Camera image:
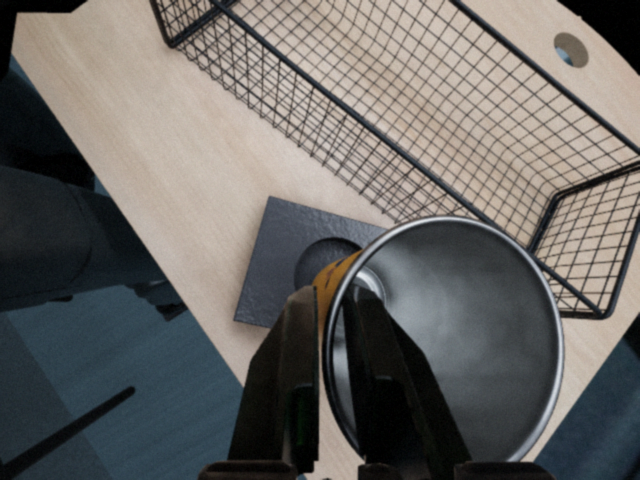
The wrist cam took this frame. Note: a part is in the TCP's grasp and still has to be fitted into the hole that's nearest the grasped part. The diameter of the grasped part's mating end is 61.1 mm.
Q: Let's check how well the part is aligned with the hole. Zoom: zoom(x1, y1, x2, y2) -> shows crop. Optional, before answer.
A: zoom(240, 200, 490, 450)
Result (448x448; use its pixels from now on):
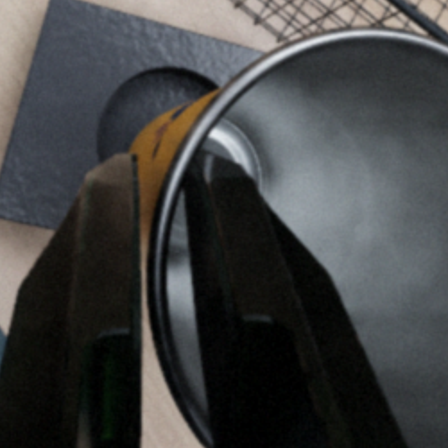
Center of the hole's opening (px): x=173, y=141
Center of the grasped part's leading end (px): x=195, y=181
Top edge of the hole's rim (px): x=159, y=67
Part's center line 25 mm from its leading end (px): x=216, y=191
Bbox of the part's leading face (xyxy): [122, 107, 264, 258]
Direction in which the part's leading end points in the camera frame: [-0.20, 0.08, 0.98]

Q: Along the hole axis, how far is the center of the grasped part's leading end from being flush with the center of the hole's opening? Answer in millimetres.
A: Unclear from this far: about 0 to 12 mm. A closer look would settle it.
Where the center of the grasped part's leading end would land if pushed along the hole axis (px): x=192, y=182

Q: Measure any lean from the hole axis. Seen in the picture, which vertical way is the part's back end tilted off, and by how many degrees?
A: Down, 8°

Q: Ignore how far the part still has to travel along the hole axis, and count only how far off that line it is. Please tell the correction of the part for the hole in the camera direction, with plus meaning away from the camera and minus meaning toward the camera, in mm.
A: -4 mm

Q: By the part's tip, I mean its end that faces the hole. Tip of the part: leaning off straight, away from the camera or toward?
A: Away
